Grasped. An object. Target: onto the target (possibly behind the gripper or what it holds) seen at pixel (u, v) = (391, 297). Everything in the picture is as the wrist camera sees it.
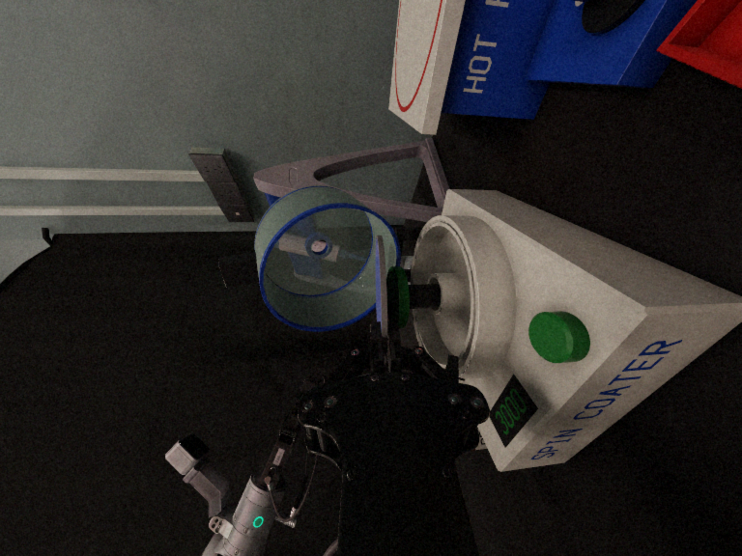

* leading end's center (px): (382, 298)
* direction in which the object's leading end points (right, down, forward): [1.00, -0.03, 0.01]
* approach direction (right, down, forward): [0.99, -0.02, 0.13]
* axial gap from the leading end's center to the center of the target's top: 8 mm
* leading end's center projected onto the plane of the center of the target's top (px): (391, 298)
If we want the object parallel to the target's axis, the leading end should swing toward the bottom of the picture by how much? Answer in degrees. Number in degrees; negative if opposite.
-0.4
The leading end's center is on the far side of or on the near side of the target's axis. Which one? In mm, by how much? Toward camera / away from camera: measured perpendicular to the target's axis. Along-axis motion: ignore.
Hard to tell from this view: probably between 10 mm to the near side and 7 mm to the far side. I'd look again from closer, or from another side.
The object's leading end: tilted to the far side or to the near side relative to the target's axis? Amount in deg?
near side, 6.8 deg
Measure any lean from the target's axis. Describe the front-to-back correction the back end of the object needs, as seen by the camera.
Leaning toward the camera
